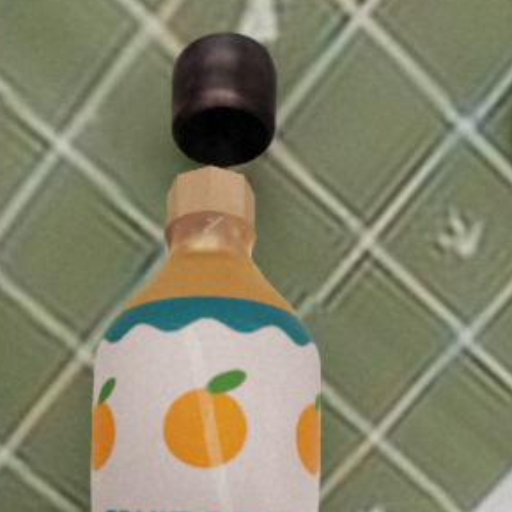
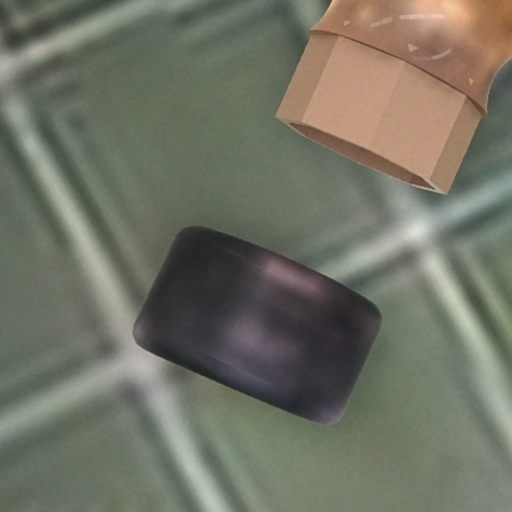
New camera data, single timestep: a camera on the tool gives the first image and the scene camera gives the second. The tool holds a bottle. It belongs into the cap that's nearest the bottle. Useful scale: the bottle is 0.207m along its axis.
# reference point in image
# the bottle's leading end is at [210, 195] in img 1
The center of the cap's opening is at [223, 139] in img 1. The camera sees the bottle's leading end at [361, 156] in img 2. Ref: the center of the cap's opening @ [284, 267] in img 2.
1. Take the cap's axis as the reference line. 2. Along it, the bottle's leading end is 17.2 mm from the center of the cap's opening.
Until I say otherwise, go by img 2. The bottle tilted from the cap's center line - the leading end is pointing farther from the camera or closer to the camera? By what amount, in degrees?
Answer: farther, 5 degrees
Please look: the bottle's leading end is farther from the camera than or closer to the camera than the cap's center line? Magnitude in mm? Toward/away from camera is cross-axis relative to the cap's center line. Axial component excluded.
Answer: closer, 4.7 mm
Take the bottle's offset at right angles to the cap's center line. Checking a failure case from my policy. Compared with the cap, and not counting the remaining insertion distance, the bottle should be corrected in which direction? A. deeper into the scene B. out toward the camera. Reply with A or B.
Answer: A
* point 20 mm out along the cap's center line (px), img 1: [221, 214]
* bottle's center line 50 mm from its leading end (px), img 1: [206, 374]
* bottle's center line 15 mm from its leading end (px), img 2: [407, 53]
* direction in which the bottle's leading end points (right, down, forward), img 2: [-0.41, 0.91, -0.02]
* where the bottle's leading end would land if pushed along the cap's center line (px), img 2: [308, 274]
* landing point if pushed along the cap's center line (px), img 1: [212, 128]
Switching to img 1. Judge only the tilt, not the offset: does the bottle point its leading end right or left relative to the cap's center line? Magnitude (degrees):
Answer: 0 degrees
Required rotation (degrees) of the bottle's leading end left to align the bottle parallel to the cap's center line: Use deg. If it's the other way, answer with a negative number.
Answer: 0
